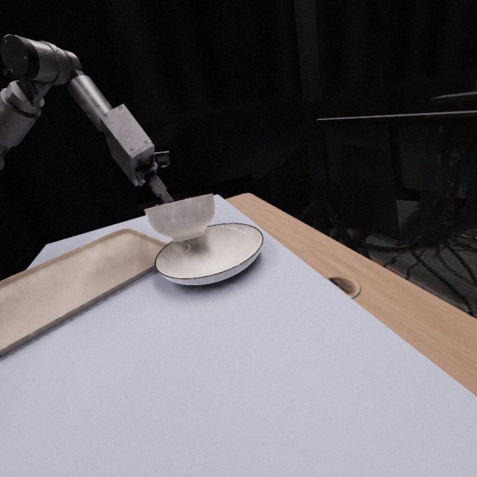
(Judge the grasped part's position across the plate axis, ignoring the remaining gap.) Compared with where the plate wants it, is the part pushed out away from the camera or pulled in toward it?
Pushed out

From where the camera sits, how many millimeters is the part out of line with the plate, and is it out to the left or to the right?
27.6 mm, to the left

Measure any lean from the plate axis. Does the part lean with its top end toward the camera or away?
away

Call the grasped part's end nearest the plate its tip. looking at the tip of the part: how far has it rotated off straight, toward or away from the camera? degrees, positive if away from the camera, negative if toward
-16°
